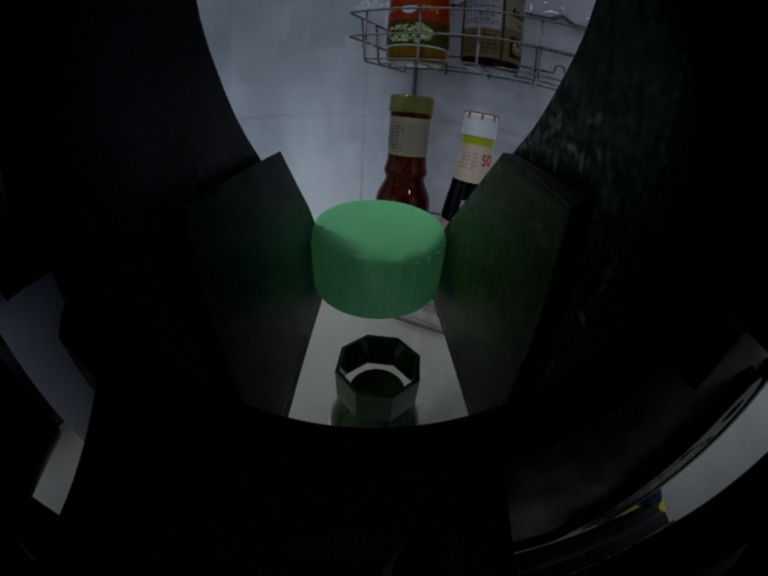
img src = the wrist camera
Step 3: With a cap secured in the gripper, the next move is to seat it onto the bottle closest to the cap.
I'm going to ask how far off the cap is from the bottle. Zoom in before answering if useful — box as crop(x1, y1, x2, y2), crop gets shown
crop(210, 200, 530, 520)
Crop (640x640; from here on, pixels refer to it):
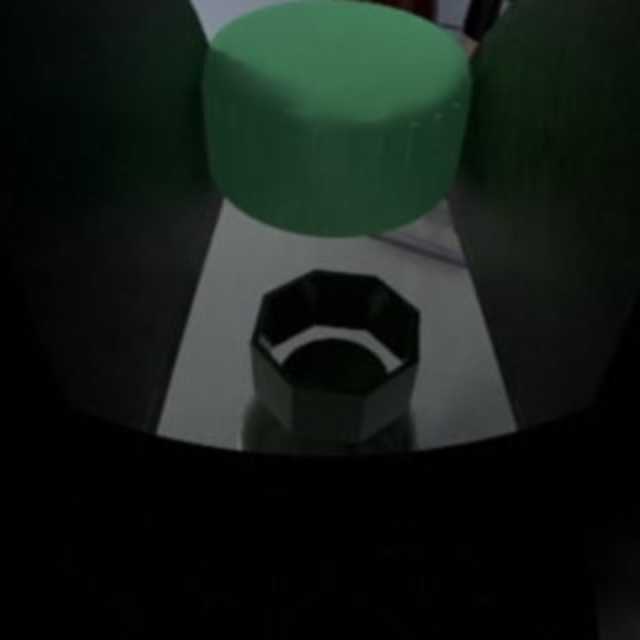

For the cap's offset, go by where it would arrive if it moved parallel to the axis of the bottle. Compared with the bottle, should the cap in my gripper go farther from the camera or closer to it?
It should go closer to the camera.

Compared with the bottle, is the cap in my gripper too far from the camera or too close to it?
It's too far from the camera.

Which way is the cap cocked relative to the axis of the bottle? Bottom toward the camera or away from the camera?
away

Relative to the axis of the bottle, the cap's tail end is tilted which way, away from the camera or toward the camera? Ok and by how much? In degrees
toward, 4°

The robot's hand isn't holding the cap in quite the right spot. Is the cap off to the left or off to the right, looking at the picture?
It's off to the left.

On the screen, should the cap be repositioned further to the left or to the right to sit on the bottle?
It should be repositioned further to the right.
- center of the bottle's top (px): (338, 326)
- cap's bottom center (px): (331, 154)
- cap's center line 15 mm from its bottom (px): (336, 64)
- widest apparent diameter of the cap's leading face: 248 px
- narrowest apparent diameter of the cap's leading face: 148 px
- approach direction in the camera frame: [-0.06, 0.83, 0.55]
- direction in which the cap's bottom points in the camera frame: [-0.06, 0.79, 0.61]

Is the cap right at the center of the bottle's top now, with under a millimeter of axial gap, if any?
no
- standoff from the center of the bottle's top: 33.3 mm
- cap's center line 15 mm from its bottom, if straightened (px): (336, 60)
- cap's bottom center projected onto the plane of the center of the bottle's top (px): (323, 311)
